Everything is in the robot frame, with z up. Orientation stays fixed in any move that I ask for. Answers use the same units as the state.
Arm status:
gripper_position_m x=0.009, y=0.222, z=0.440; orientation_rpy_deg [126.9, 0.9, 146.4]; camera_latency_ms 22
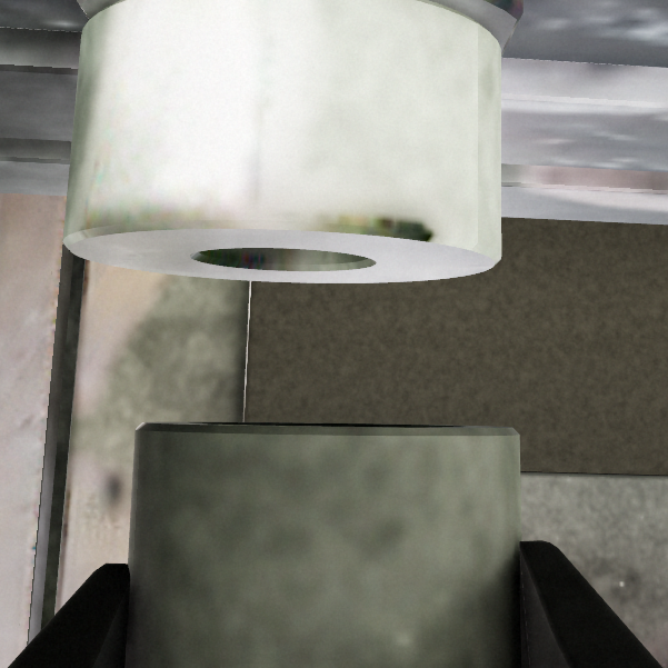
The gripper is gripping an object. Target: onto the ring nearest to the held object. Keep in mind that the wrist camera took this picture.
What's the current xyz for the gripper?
x=0.009, y=0.222, z=0.440
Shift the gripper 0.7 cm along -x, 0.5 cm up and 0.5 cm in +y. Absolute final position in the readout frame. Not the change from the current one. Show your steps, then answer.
Now at x=0.009, y=0.222, z=0.440
Move by x=-0.007, y=0.005, z=0.005
x: 0.009 - 0.007 = 0.002
y: 0.222 + 0.005 = 0.227
z: 0.440 + 0.005 = 0.445
Answer: x=0.002, y=0.227, z=0.445
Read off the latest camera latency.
22 ms
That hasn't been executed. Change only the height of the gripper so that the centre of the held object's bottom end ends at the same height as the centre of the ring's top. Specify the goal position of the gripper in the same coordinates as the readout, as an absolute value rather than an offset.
x=0.009, y=0.222, z=0.425
